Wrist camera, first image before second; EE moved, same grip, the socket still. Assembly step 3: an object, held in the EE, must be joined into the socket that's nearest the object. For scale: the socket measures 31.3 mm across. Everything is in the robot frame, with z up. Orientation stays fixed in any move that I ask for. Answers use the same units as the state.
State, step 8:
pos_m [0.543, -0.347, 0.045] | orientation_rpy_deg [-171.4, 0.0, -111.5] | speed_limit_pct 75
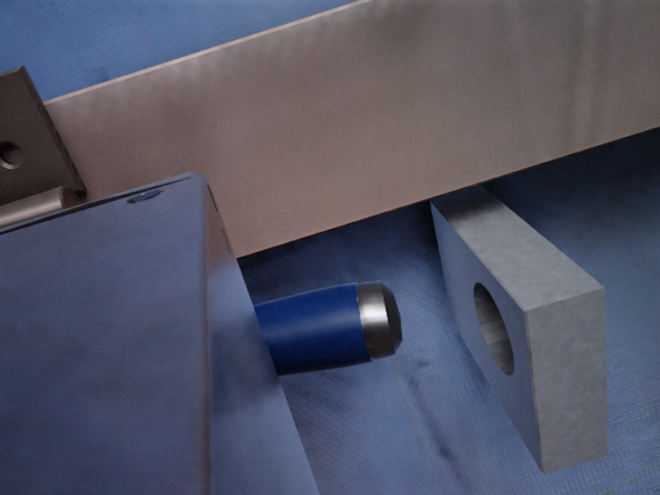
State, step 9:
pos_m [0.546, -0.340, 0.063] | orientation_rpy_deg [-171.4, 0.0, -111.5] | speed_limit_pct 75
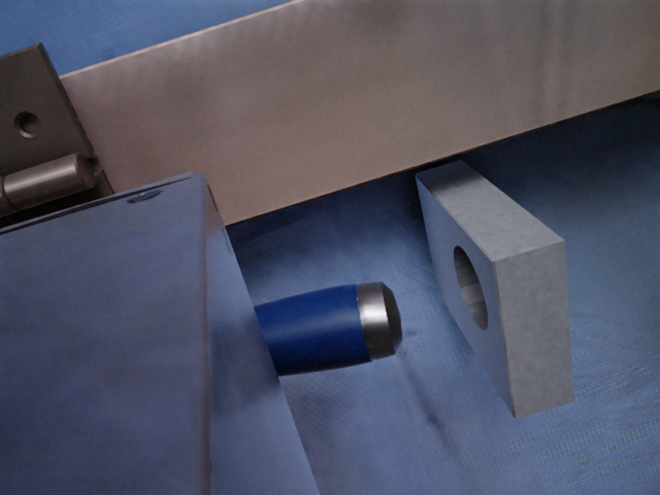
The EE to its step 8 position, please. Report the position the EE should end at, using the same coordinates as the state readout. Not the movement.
[0.543, -0.347, 0.045]
